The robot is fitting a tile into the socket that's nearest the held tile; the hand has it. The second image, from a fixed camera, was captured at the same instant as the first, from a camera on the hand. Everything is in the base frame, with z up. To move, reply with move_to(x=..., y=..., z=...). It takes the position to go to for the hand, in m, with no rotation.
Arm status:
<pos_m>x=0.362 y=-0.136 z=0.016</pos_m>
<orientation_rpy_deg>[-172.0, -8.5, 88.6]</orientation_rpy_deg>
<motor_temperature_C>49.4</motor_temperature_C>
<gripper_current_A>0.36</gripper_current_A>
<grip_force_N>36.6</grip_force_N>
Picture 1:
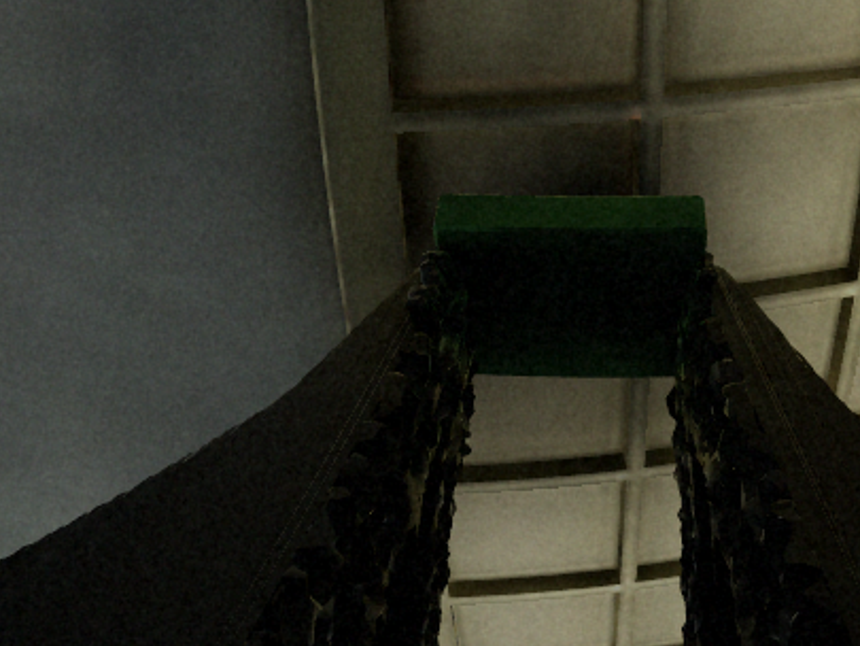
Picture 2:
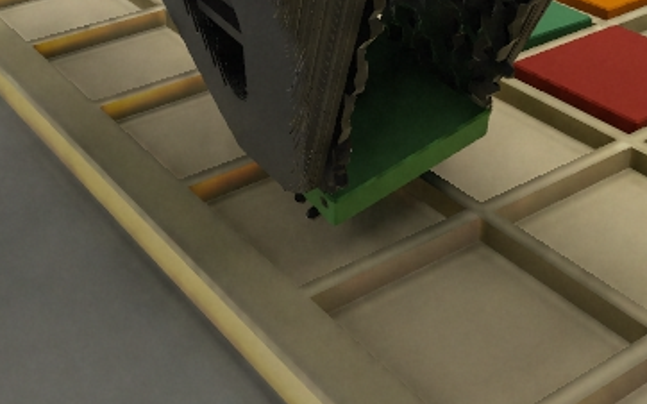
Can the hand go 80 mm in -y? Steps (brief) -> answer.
Now at x=0.362 y=-0.136 z=0.016
Move by x=0.000 y=-0.080 z=0.000
x: 0.362 + 0.000 = 0.362
y: -0.136 - 0.080 = -0.216
z: 0.016 + 0.000 = 0.016
=> move_to(x=0.362, y=-0.216, z=0.016)

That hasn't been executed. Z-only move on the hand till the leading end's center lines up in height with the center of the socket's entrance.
move_to(x=0.362, y=-0.136, z=0.006)
